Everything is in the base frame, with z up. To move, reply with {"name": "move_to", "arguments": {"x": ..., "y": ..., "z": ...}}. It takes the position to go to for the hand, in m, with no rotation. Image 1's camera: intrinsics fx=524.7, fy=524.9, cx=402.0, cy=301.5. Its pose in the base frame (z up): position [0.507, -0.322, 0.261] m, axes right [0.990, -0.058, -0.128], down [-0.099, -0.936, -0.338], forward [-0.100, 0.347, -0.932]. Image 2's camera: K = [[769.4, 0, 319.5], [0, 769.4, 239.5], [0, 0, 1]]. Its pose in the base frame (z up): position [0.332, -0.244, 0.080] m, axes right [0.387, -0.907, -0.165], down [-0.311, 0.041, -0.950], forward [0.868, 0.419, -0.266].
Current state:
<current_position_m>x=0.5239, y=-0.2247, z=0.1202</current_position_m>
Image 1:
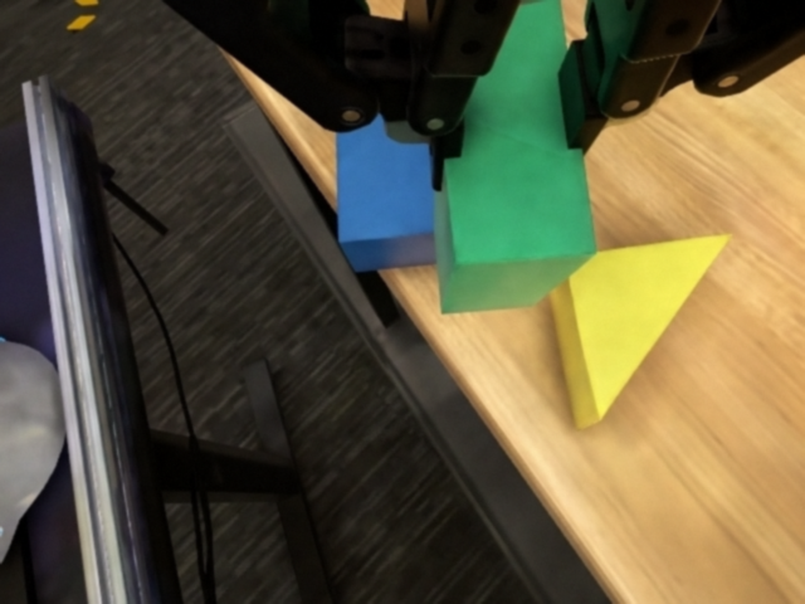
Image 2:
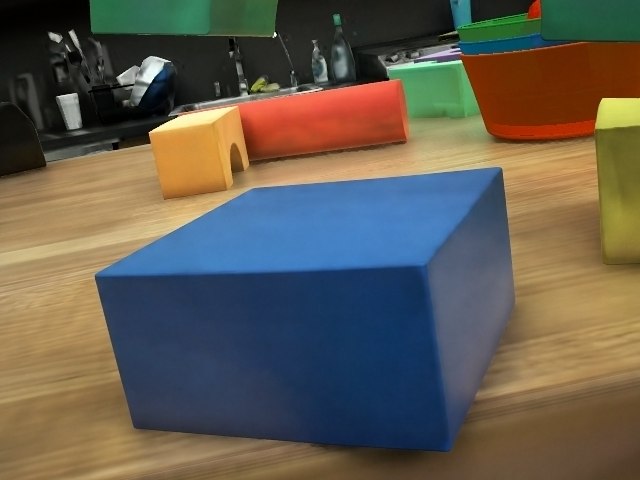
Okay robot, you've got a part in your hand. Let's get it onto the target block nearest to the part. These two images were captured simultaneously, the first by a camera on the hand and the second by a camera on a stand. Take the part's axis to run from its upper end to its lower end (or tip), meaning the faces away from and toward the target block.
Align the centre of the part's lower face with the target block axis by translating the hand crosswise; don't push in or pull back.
{"name": "move_to", "arguments": {"x": 0.4951, "y": -0.2118, "z": 0.1202}}
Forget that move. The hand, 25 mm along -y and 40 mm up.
{"name": "move_to", "arguments": {"x": 0.5239, "y": -0.2497, "z": 0.1602}}
